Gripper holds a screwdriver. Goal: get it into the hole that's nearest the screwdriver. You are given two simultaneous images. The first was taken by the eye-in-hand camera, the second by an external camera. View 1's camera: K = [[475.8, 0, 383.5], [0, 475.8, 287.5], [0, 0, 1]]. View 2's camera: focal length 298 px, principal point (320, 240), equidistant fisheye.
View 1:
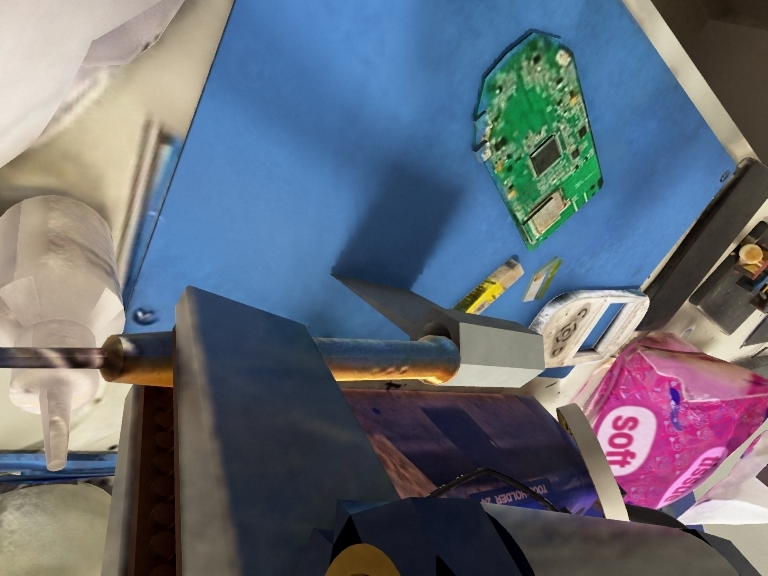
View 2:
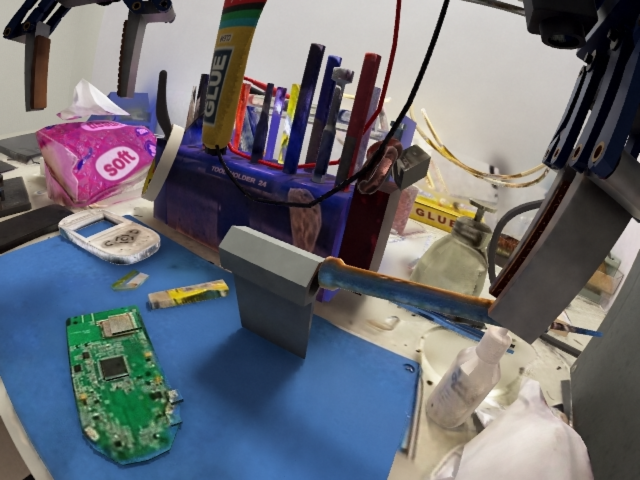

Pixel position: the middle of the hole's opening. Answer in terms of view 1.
(433, 345)
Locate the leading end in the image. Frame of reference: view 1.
(440, 359)
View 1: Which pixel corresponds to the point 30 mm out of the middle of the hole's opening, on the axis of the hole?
(363, 337)
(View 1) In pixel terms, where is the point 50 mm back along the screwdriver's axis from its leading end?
(338, 359)
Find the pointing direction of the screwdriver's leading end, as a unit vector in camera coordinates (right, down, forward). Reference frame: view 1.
[0.57, 0.13, 0.81]
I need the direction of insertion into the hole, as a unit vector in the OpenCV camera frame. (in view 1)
[0.74, 0.15, 0.65]
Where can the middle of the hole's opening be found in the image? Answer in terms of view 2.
(316, 282)
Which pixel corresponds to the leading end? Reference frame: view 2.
(324, 271)
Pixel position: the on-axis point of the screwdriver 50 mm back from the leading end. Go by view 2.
(432, 298)
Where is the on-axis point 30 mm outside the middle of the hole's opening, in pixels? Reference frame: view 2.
(375, 307)
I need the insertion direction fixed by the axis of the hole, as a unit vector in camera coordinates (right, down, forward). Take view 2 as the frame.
[-0.89, -0.34, 0.30]
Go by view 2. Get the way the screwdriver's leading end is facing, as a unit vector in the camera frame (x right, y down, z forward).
[-0.86, -0.18, 0.47]
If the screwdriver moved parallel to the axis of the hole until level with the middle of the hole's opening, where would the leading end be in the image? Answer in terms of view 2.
(319, 269)
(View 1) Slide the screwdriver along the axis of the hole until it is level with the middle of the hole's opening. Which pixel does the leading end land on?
(445, 360)
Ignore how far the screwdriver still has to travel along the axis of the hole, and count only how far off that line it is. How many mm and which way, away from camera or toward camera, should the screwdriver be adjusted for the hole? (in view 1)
6 mm away from the camera.
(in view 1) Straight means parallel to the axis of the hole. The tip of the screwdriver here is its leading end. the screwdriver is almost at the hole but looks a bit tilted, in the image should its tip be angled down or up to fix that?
its tip should be angled down.
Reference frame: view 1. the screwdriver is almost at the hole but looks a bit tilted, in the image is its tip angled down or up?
its tip is angled up.
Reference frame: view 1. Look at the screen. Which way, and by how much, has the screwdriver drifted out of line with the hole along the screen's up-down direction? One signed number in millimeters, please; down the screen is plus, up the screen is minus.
+4 mm
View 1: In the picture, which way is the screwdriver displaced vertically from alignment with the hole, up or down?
Down
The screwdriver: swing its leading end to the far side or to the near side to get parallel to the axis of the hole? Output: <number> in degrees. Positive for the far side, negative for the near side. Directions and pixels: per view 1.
-14
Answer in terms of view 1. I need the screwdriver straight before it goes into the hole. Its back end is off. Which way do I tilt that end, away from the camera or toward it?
Away from the camera.
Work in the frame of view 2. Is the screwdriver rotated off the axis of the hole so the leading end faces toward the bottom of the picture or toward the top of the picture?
Down
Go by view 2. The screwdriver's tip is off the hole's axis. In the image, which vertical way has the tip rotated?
Down
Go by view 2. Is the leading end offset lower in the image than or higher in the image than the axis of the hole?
Higher
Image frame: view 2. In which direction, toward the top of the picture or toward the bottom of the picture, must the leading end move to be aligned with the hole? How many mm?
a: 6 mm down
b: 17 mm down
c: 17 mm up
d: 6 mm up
a
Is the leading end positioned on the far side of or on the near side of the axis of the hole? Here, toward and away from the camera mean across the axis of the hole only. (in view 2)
Near side
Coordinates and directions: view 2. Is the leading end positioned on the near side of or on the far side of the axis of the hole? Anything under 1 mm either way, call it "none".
Near side
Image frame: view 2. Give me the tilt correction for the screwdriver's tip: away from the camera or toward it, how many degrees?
Toward the camera, 12°
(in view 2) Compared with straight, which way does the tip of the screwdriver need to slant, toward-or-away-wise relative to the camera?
Toward the camera
